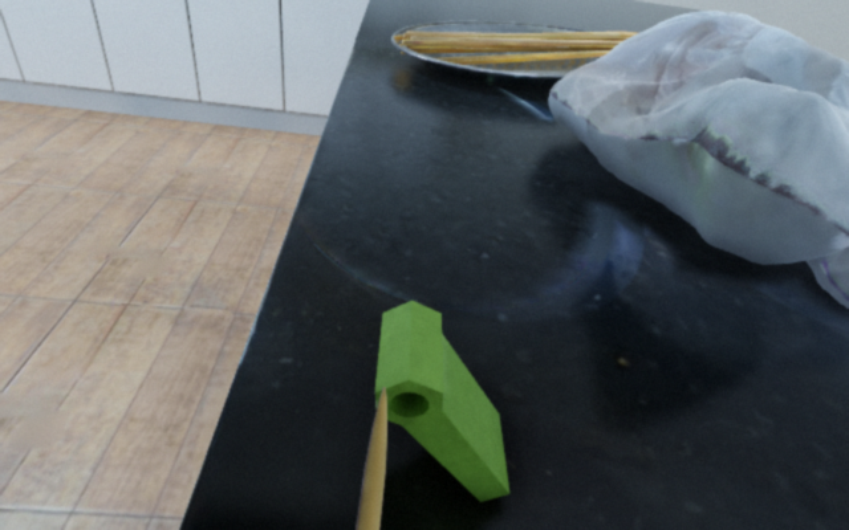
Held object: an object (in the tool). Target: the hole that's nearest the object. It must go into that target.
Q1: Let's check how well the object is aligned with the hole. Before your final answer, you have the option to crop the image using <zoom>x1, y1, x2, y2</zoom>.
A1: <zoom>270, 280, 440, 450</zoom>
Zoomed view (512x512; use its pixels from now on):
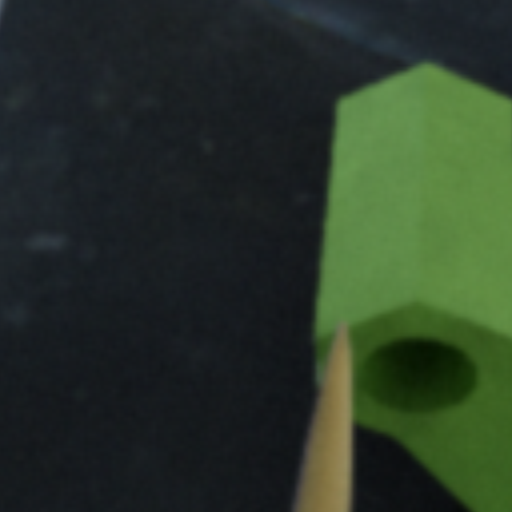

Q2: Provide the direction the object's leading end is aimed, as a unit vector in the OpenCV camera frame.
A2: [0.00, -0.51, 0.86]

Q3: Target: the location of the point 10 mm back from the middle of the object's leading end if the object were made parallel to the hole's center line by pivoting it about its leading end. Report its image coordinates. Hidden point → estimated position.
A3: (333, 435)

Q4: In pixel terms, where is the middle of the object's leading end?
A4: (343, 324)

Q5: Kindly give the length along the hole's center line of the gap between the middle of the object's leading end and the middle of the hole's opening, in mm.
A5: 1 mm

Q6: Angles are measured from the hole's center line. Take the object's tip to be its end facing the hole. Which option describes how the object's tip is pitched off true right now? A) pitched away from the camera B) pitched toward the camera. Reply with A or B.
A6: A

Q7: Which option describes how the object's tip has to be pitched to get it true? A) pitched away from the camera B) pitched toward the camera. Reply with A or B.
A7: B

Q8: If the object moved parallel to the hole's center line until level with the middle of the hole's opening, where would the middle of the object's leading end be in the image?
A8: (344, 309)

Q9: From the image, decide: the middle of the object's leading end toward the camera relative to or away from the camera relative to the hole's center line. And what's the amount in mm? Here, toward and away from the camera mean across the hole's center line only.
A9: toward, 8 mm

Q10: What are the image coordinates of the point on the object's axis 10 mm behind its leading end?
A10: (332, 425)

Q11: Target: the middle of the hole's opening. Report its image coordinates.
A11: (418, 376)
